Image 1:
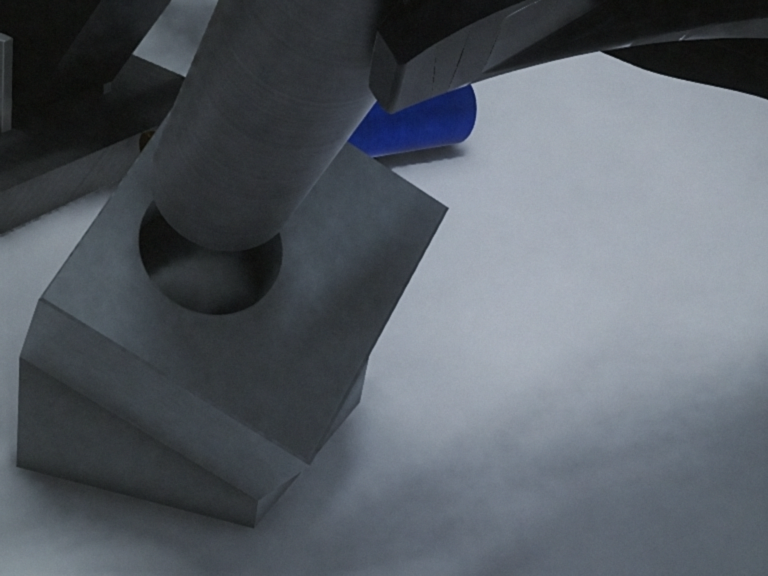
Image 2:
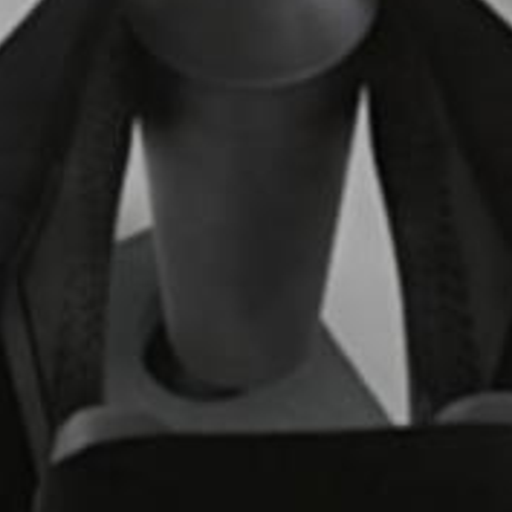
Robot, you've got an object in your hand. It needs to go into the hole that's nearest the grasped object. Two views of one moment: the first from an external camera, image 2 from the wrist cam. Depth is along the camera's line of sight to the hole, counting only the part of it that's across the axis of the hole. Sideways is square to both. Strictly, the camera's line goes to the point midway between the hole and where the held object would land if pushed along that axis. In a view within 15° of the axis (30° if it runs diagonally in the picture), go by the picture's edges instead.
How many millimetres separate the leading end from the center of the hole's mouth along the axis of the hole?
13.9 mm
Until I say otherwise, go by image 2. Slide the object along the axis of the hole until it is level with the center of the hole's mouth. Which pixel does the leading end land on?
(242,346)
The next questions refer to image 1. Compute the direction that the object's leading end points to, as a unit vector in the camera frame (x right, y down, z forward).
[-0.33, 0.31, 0.89]
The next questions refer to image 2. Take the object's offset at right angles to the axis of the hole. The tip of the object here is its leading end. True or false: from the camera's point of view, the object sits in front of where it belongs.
True
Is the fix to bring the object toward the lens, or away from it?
Away from the lens, 2.7 mm.
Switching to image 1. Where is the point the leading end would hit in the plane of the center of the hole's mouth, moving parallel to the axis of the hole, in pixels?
(206,211)
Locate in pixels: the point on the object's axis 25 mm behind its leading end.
(254,128)
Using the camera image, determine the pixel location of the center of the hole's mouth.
(211,245)
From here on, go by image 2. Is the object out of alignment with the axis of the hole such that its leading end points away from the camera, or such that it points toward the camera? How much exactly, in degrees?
1° toward
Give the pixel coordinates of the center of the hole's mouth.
(208,334)
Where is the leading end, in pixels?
(242,322)
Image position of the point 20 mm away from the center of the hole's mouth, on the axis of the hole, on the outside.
(206,297)
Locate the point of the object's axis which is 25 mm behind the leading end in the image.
(244,267)
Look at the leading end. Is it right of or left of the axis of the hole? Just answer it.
right
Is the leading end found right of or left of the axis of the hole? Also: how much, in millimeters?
6.6 mm right
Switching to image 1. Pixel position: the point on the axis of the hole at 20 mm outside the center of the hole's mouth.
(236,207)
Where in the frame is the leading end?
(222,184)
